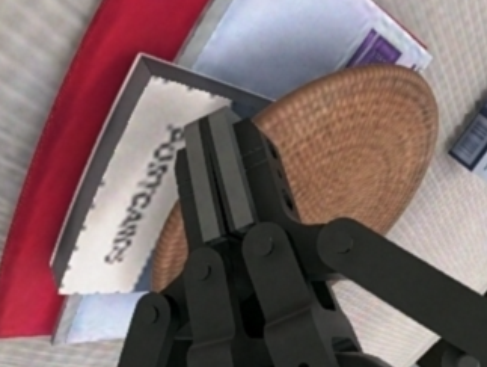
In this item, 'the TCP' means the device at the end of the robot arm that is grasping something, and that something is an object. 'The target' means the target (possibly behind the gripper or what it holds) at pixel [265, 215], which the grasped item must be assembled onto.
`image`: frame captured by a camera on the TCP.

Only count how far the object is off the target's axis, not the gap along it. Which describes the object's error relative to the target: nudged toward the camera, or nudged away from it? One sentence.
It's nudged away from the camera.

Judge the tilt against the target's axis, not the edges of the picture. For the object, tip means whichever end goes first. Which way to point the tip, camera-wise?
Away from the camera.

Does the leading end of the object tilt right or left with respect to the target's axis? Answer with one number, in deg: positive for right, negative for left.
-1

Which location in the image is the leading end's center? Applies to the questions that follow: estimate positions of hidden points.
(310, 214)

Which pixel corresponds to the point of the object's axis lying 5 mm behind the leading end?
(316, 221)

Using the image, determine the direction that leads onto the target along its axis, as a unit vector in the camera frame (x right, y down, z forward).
[-0.63, -0.61, 0.47]

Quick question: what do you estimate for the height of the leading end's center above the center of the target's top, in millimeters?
10

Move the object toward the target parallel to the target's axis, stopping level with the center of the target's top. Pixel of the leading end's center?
(297, 200)

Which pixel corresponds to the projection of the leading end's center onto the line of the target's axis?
(277, 230)

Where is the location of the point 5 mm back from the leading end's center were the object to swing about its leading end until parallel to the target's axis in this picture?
(316, 221)

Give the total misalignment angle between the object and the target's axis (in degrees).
3
